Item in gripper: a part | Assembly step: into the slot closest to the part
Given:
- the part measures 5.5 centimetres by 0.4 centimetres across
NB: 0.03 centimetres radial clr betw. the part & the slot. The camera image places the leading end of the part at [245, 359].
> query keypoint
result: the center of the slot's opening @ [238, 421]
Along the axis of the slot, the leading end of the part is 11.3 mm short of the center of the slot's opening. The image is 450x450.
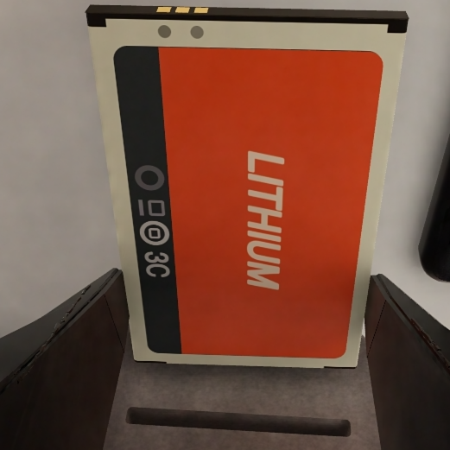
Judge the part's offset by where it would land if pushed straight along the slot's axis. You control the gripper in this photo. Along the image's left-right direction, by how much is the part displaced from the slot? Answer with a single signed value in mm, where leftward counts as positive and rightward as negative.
-1 mm

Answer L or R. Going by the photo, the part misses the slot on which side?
R

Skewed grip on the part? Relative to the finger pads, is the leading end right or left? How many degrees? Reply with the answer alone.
0 degrees

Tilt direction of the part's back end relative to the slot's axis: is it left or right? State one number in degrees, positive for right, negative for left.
-1

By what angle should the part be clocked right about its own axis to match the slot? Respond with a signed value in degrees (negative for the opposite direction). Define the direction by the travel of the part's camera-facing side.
-1

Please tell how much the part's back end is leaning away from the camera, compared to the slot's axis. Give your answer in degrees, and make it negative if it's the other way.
7

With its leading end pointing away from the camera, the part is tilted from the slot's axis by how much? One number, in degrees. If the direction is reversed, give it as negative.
-7

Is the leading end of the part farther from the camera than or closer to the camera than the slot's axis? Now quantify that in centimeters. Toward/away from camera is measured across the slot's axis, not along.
1.1 cm farther

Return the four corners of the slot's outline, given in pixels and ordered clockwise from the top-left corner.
[128, 406], [350, 419], [351, 437], [124, 423]

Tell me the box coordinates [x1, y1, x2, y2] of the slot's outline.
[124, 406, 351, 437]

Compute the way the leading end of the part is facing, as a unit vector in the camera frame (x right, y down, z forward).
[-0.01, 0.81, 0.58]

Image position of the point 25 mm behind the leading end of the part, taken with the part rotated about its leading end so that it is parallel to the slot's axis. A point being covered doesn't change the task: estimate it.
[247, 293]

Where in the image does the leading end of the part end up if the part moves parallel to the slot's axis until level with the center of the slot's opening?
[244, 385]

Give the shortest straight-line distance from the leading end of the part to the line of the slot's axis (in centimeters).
1.1
